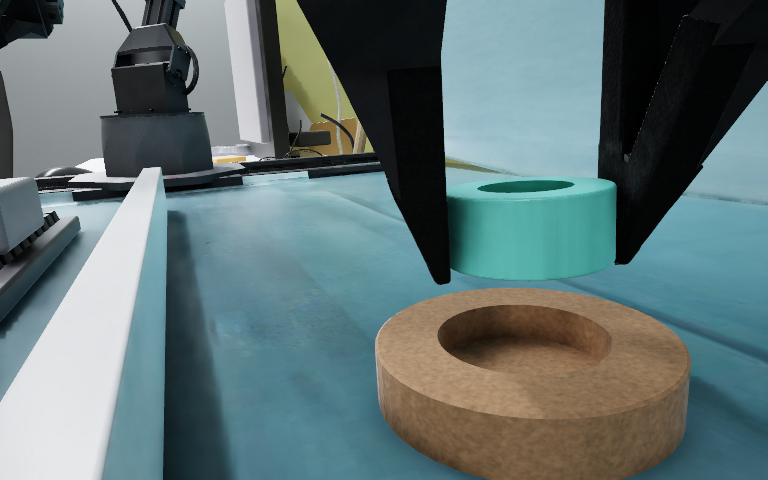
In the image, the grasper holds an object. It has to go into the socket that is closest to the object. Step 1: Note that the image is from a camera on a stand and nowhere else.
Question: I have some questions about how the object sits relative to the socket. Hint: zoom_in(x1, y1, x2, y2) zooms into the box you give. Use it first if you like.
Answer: zoom_in(340, 140, 660, 460)
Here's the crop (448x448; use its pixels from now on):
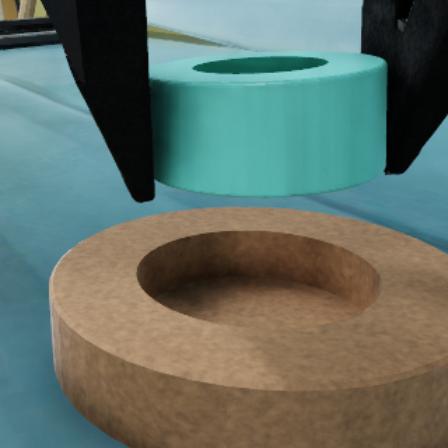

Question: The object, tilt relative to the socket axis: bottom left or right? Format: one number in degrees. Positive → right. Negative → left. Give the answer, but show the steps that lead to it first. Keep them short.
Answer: Bottom at [260, 165]
10 mm back along its center line: [259, 113]
If it were straight, that would be at [261, 113]
The difference has a component of 1.4 px left
At about 5.6 px/mm, that's 1.4 / 5.6 = 0.2 mm
Its top leans asin(0.2 / 10) = 1° that way, so its bottom points right
Final answer: 1

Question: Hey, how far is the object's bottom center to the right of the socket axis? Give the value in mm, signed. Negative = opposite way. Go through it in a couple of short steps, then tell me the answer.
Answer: Bottom at [260, 165], socket at [254, 272]
Gap along the axis ≈ 22.5 mm
Pushed straight in, it lands at [260, 276]
Its miss has a component of 6.1 px right
Scale that way ≈ 5.28 px/mm
Offset = 6.1 / 5.28 = 1.2 mm
Final answer: 1.2

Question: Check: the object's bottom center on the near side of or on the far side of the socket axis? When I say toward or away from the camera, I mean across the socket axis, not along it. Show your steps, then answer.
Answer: Bottom at [260, 165], socket at [254, 272]
Gap along the axis ≈ 22.5 mm
Pushed straight in, it lands at [260, 276]
Its miss has a component of 4.2 px to the near side
Scale that way ≈ 2.08 px/mm
Offset = 4.2 / 2.08 = 2.0 mm
Final answer: near side
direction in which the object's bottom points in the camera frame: [0.08, 0.97, 0.21]
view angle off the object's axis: 75 degrees
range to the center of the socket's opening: 15.3 cm
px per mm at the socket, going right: 5.2
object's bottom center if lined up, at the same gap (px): [254, 162]
